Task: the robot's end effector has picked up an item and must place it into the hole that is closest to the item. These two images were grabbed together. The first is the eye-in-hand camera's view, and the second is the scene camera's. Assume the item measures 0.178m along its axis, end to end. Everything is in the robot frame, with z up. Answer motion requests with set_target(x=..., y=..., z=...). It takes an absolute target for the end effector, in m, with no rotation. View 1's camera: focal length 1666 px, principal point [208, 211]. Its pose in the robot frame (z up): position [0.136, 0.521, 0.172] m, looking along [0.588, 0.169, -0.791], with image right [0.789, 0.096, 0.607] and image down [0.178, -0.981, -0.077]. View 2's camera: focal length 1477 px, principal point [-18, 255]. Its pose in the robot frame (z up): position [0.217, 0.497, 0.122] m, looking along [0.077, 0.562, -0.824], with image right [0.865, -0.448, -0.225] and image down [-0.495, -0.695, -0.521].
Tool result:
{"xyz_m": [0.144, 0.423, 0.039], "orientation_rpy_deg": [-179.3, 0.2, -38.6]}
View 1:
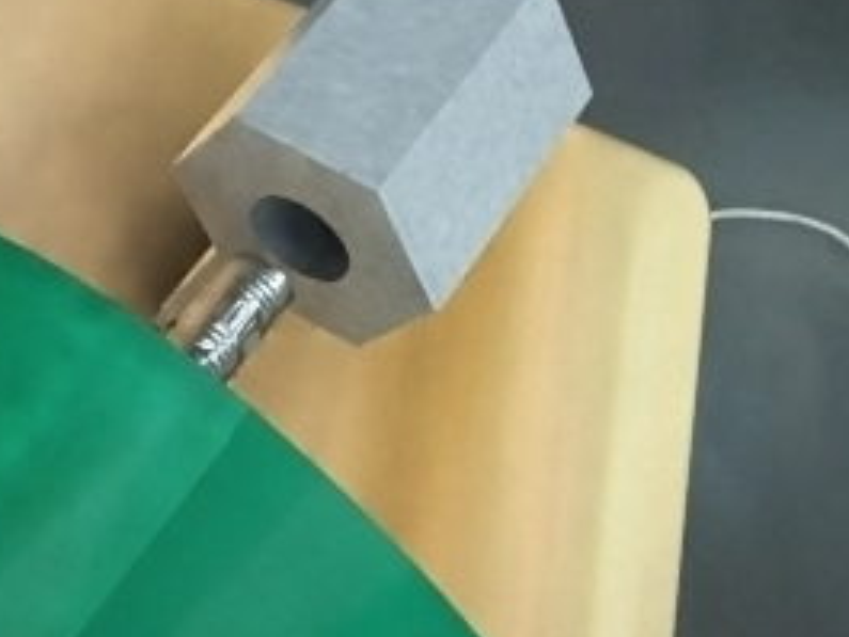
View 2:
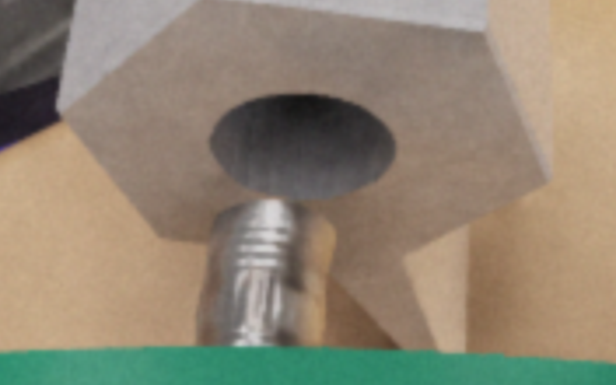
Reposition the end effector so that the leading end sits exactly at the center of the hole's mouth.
set_target(x=0.150, y=0.428, z=0.038)
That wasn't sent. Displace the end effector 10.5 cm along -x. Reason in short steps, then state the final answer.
Now at [0.144, 0.423, 0.039]
Move by [-0.105, 0.000, 0.000]
x: 0.144 - 0.105 = 0.039
y: 0.423 + 0.000 = 0.423
z: 0.039 + 0.000 = 0.039
Answer: set_target(x=0.039, y=0.423, z=0.039)
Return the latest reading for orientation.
[-179.3, 0.2, -38.6]
